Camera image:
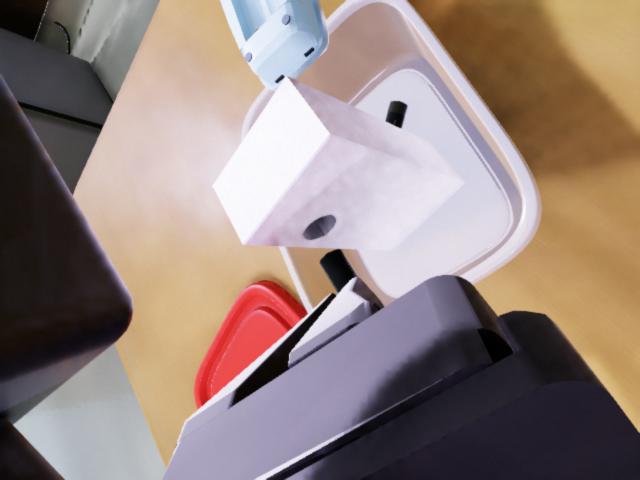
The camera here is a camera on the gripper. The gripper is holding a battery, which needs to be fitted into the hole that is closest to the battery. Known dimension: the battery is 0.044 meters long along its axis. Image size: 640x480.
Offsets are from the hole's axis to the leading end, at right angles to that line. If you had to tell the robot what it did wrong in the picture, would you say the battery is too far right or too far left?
I'd say it's too far left.

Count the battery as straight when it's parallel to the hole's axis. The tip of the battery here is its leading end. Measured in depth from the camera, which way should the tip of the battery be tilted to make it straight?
Away from the camera
